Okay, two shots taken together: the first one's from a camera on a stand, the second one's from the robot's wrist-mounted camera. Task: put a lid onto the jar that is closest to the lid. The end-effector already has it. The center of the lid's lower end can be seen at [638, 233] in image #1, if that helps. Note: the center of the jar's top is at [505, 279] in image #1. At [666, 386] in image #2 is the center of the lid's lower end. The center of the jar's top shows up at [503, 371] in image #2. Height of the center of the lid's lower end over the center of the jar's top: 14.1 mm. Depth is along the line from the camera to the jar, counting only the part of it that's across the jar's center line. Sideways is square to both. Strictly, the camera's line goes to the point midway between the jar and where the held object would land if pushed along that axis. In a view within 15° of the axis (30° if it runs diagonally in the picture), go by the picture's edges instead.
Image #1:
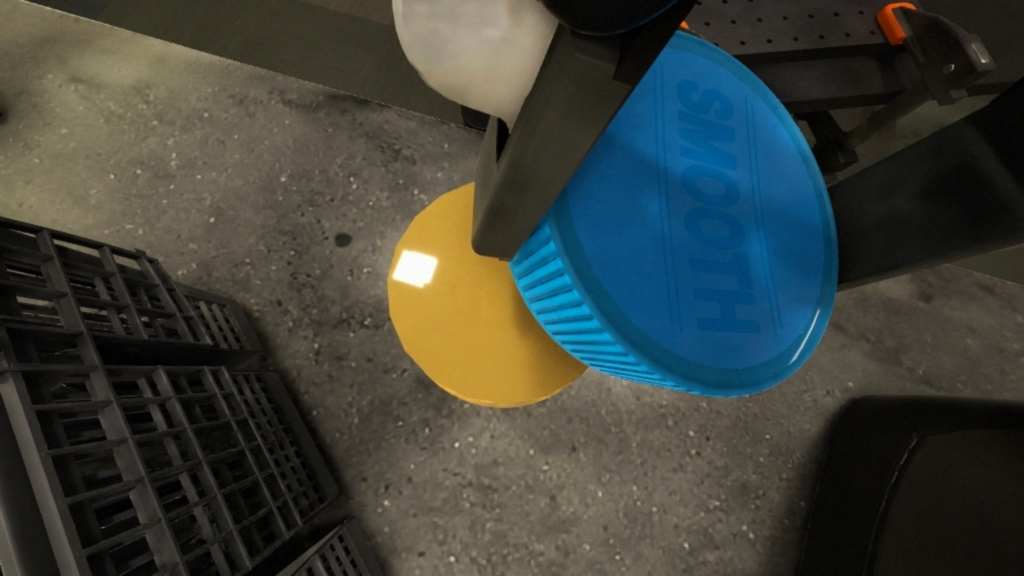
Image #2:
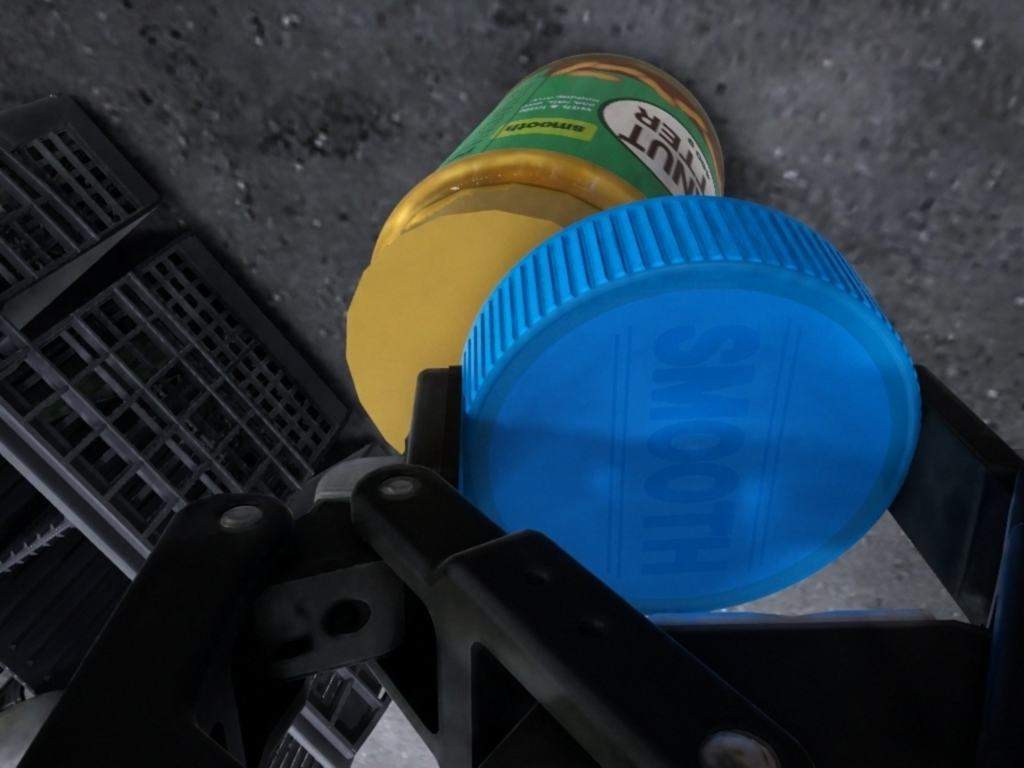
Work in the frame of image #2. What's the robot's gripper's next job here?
Tilt the lid's back end 16° left, pivoting on its leading end. Shift the lid 29.1 mm left and 17.5 mm farther from the camera. Then guide it straight on.
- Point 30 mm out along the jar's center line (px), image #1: [508, 233]
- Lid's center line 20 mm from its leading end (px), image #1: [712, 197]
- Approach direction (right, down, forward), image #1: [-0.04, 0.26, 0.97]
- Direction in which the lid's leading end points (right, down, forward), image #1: [-0.30, 0.16, 0.94]
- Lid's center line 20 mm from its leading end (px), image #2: [687, 461]
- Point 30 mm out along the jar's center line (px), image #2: [460, 457]
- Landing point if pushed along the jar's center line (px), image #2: [674, 347]
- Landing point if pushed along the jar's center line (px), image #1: [616, 253]
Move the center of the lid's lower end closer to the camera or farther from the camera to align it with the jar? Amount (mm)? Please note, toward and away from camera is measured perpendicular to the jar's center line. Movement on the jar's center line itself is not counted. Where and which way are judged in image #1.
Closer, 24.6 mm
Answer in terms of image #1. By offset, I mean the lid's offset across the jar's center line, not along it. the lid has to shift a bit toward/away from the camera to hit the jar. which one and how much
toward, 24.6 mm
